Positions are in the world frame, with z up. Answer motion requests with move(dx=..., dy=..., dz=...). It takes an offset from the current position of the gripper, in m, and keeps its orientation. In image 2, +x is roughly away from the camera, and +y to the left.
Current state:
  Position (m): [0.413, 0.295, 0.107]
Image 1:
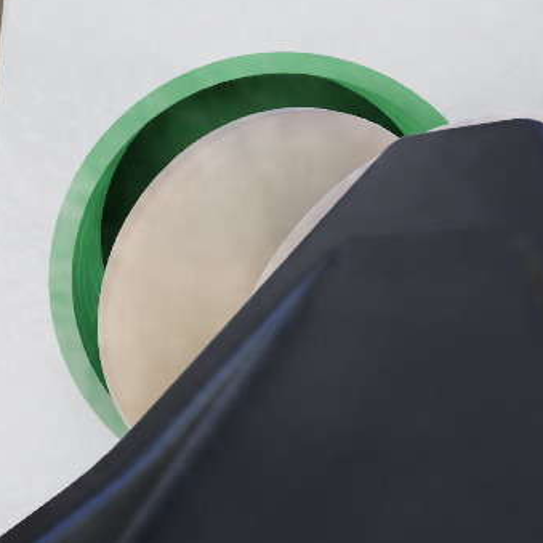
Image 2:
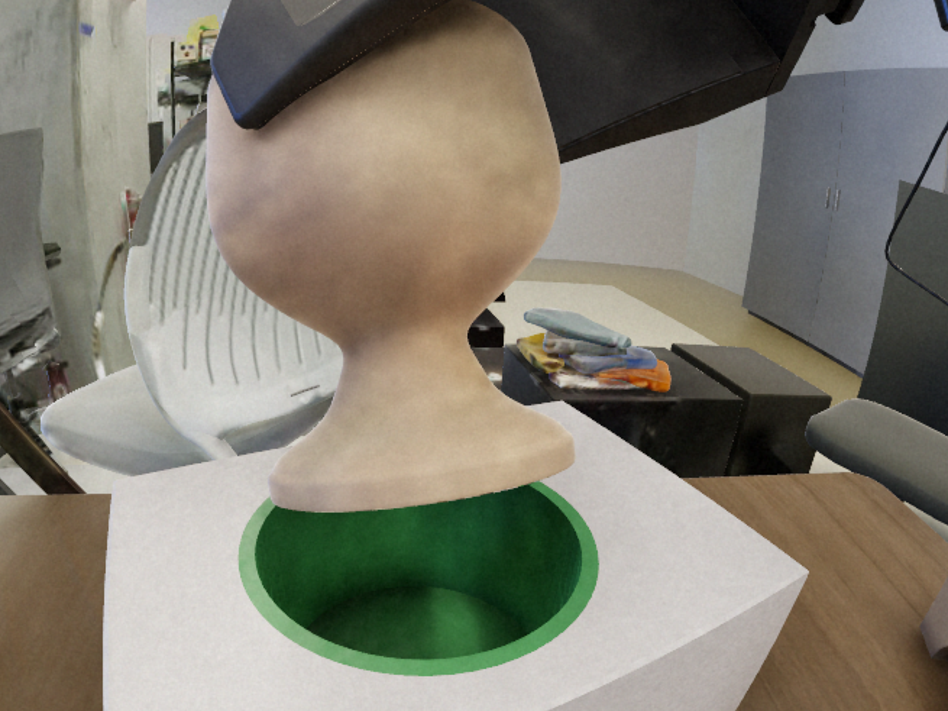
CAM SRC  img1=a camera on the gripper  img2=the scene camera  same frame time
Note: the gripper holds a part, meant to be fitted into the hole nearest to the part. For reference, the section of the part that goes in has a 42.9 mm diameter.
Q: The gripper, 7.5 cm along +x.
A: move(dx=0.075, dy=0.000, dz=0.000)
